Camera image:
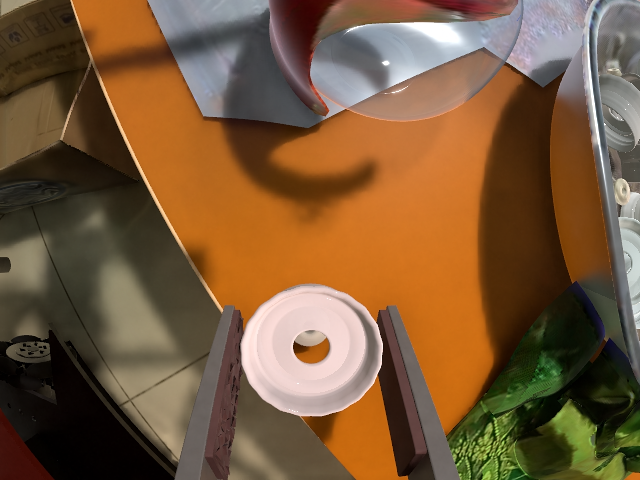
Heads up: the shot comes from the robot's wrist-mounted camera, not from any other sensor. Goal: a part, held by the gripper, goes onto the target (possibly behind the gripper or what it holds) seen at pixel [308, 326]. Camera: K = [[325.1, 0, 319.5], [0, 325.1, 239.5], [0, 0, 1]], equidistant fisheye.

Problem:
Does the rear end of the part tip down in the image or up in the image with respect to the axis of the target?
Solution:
Down

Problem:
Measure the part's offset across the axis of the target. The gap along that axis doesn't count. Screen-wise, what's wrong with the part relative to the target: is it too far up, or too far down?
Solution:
It's too far down on the screen.

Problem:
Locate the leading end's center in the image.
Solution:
(310,335)

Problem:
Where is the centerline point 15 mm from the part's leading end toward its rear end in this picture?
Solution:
(311,348)

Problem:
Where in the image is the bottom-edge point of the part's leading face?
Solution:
(310,382)

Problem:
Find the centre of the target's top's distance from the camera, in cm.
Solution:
13.0 cm

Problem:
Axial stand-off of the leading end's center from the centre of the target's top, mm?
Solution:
Hard to tell when looking along the axis: about 0 to 7 mm. A side view would help.

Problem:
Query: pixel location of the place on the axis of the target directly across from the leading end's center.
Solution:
(308,327)

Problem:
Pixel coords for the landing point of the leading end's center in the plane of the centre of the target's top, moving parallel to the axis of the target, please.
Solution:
(310,334)
